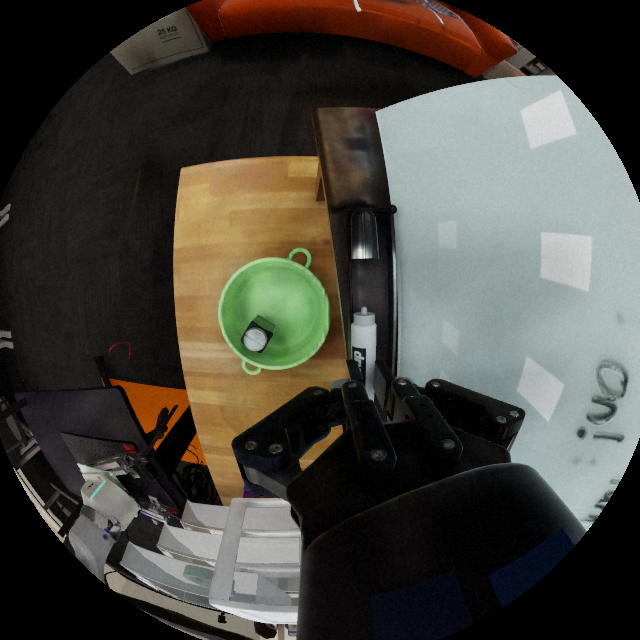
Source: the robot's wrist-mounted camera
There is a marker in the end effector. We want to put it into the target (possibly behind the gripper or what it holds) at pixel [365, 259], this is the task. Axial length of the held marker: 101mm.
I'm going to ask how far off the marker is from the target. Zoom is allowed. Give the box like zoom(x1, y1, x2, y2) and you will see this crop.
zoom(280, 240, 440, 400)
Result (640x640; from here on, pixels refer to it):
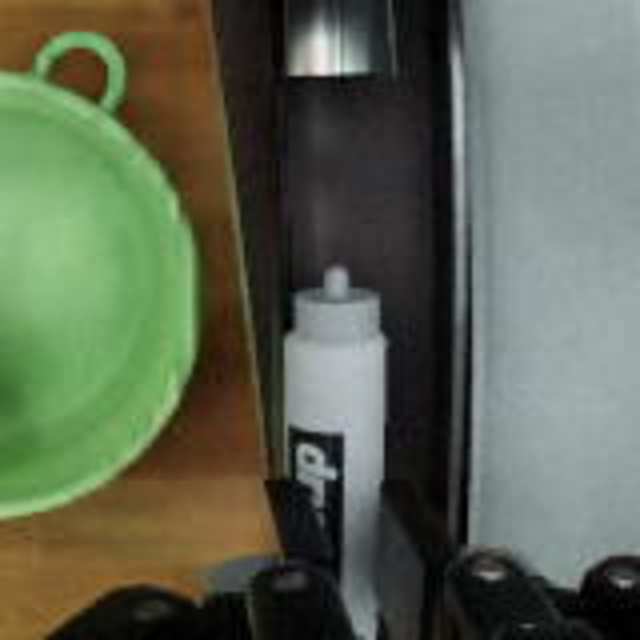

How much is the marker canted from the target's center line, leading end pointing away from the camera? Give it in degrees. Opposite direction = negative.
0

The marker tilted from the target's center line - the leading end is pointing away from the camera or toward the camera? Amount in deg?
0°

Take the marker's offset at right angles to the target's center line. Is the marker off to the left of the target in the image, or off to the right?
It's off to the left.

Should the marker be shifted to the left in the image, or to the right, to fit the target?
It should be shifted to the right.
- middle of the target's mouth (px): (340, 76)
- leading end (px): (336, 266)
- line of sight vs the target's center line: 87°
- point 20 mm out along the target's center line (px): (344, 195)
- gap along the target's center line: 32.0 mm
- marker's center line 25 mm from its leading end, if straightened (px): (336, 407)
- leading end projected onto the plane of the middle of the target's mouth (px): (331, 76)
